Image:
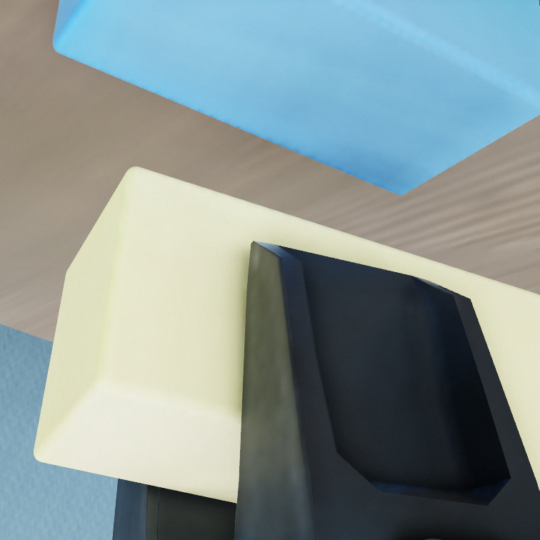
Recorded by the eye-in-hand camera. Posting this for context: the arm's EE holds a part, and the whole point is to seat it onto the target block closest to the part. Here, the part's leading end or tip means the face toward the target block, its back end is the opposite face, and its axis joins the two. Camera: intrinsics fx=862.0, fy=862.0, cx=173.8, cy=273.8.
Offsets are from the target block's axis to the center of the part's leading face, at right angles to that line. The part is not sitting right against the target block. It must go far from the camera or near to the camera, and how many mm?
Near to the camera, by 20.6 mm.

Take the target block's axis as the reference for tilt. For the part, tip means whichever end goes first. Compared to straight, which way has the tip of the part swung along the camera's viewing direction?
Away from the camera

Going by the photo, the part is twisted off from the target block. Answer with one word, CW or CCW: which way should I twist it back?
CW

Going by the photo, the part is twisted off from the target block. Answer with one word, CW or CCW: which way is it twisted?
CCW
